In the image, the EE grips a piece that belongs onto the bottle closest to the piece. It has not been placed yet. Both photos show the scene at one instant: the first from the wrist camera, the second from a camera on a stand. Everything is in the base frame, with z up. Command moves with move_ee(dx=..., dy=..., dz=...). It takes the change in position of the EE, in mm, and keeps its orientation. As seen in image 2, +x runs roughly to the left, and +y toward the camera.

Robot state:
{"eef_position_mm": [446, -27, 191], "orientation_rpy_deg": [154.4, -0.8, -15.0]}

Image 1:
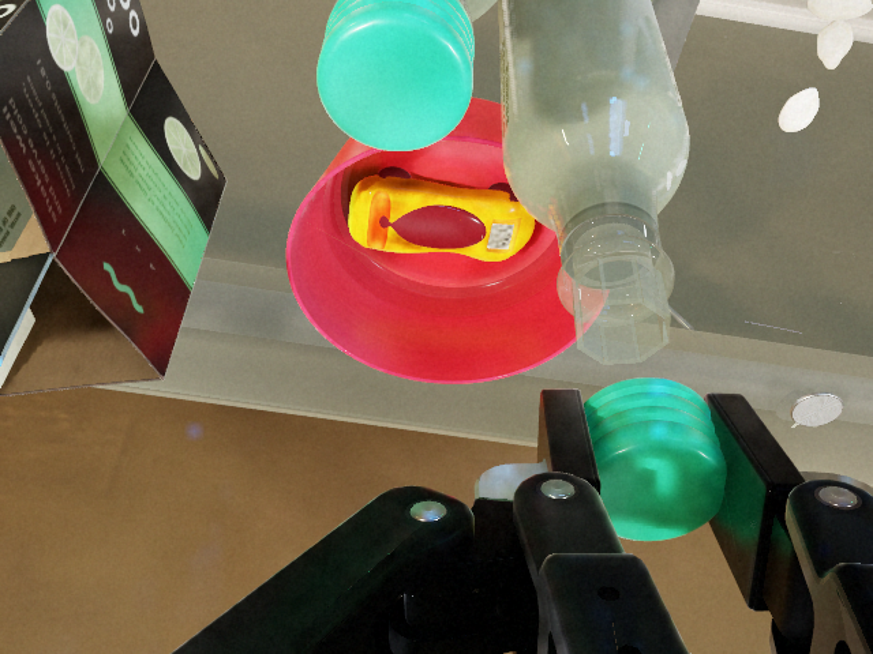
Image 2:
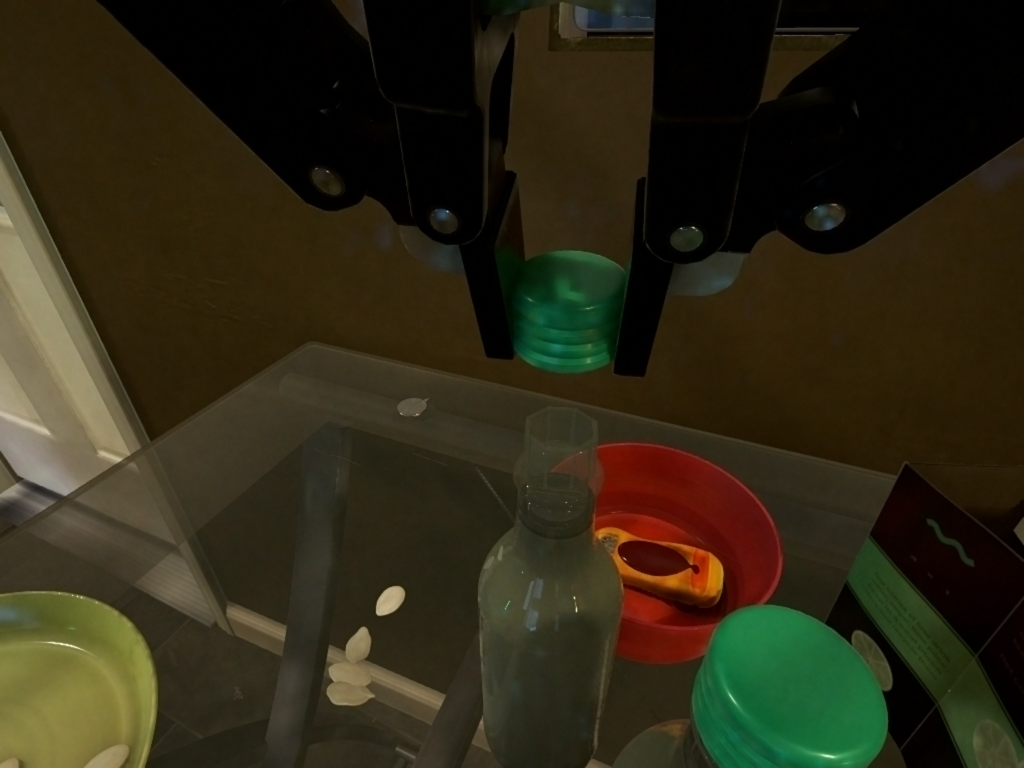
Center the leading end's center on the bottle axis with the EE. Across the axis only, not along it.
move_ee(dx=-1, dy=-2, dz=0)
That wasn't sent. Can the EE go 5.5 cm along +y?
move_ee(dx=0, dy=55, dz=0)
